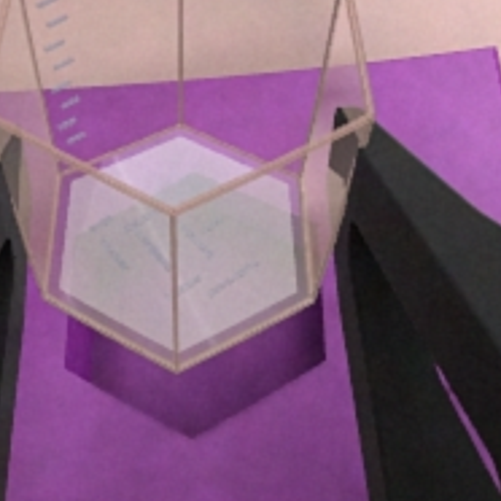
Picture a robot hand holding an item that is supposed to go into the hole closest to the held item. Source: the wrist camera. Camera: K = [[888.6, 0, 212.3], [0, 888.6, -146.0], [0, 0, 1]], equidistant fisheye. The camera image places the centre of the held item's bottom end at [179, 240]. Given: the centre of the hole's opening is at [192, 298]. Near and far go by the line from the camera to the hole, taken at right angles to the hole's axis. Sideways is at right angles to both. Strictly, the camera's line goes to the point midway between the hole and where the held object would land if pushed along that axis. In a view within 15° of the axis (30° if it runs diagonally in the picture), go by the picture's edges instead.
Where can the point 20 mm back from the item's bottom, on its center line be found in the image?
[178, 160]
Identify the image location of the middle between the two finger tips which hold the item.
[176, 156]
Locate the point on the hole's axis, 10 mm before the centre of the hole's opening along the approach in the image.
[180, 277]
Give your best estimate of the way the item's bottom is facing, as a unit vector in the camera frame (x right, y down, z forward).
[-0.02, 0.83, 0.55]
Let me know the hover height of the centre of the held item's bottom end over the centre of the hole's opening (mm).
11.9 mm
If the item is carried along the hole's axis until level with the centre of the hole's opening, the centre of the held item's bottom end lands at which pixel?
[193, 267]
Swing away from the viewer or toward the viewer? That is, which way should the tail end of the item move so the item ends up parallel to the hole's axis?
toward
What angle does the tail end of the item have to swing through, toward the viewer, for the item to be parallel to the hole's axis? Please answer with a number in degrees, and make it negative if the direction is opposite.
4
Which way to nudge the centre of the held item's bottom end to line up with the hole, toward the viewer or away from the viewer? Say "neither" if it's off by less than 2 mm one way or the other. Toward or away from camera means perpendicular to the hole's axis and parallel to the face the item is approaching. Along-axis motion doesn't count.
toward
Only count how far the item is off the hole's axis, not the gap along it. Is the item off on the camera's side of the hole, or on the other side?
the other side
